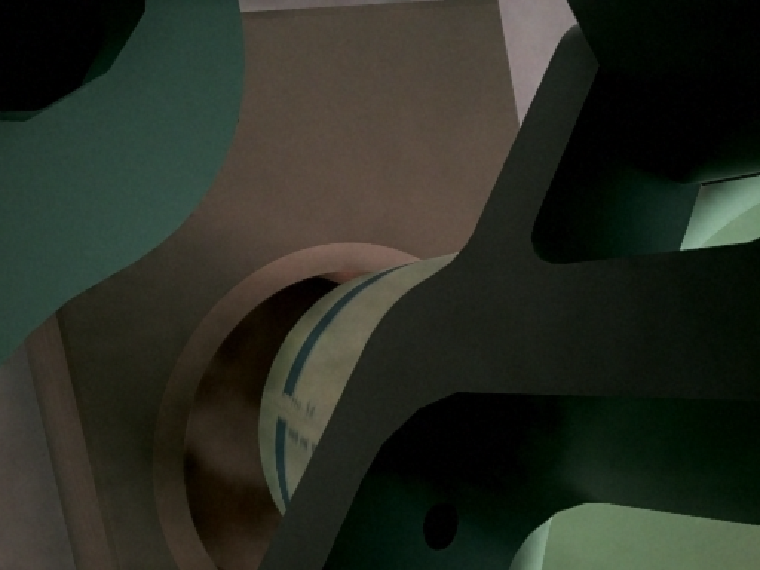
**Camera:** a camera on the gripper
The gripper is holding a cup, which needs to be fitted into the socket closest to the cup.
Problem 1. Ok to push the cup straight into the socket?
Not yet. Swing the cup's rear end 3° toward the top of the picture and 3° to the far side, pivoting on its leading end. Move the cup 6 mm toward the bottom of the picture and 6 mm to the near side. Then push it straight in.
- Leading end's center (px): (404, 419)
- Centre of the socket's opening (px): (355, 445)
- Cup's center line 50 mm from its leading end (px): (600, 488)
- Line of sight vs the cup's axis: 29°
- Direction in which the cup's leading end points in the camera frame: [-0.44, -0.02, 0.90]
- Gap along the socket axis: 2 mm
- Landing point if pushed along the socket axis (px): (396, 417)
